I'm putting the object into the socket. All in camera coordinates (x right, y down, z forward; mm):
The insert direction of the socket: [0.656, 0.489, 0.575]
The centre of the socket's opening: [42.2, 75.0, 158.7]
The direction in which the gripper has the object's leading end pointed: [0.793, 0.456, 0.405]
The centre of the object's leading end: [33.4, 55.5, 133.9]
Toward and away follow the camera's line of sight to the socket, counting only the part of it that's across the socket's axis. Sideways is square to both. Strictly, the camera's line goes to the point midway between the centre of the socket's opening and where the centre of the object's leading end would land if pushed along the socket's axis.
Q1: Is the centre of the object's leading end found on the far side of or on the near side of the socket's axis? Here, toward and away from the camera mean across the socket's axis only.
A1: Near side
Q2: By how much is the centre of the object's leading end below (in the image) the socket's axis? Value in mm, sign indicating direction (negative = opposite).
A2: -6
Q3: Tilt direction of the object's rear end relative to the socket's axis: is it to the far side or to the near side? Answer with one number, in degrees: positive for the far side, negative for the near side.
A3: 13
